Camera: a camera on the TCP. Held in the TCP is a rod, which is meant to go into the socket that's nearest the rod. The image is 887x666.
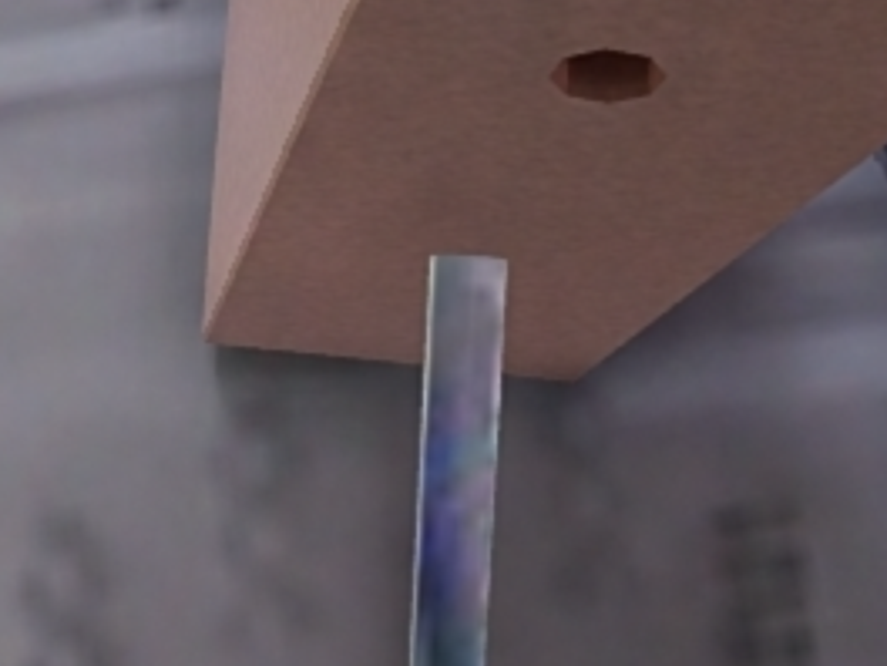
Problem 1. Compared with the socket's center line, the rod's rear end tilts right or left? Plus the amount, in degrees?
Left, 2 degrees
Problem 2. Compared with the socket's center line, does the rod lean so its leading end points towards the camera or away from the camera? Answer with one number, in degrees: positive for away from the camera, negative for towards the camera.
-17
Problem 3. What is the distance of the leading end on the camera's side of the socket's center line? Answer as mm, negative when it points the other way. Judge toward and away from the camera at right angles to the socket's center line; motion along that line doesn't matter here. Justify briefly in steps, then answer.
Leading end at (468, 258), socket at (607, 76)
Gap along the axis ≈ 10.1 mm
Pushed straight in, it lands at (472, 114)
Its miss has a component of 39.4 px away from the camera
Scale that way ≈ 7.15 px/mm
Offset = 39.4 / 7.15 = 5.5 mm
Answer: -5.5
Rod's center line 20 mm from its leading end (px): (451, 574)
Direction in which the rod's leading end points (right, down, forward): [0.05, -0.99, -0.15]
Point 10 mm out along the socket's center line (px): (609, 225)
